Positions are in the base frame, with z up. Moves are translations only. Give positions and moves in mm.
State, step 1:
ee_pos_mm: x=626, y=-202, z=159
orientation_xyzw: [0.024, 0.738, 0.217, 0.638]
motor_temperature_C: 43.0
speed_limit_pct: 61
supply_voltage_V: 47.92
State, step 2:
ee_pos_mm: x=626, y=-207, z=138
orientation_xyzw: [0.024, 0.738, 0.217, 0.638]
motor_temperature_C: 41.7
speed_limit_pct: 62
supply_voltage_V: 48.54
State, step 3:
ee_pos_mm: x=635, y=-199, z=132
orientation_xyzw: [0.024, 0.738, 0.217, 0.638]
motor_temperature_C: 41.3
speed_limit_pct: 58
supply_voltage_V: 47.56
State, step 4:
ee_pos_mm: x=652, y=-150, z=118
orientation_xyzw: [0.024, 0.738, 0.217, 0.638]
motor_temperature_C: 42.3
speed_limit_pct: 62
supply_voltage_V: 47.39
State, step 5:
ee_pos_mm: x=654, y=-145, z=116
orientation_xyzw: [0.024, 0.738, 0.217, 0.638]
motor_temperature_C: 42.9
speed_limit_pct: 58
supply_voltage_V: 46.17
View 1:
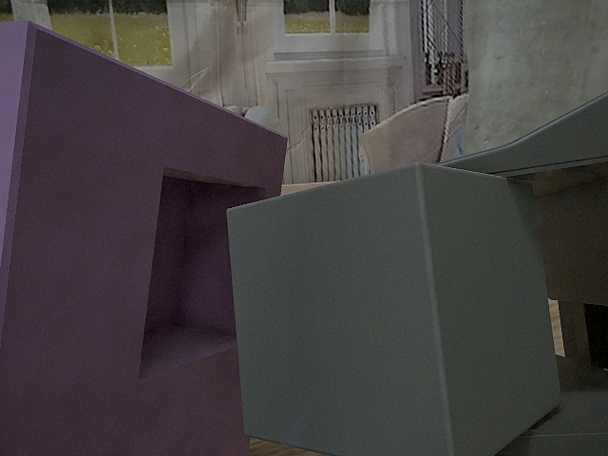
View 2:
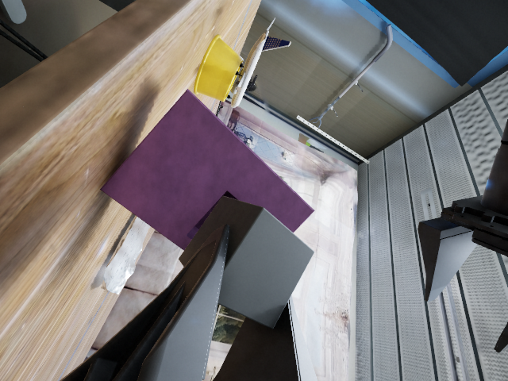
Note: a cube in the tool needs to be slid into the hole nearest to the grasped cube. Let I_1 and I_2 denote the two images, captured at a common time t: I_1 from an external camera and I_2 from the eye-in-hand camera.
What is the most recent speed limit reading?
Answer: 58%

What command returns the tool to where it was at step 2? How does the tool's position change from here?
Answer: x=-28, y=-62, z=22

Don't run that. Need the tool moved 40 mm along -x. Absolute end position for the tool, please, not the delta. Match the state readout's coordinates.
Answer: x=614, y=-145, z=116
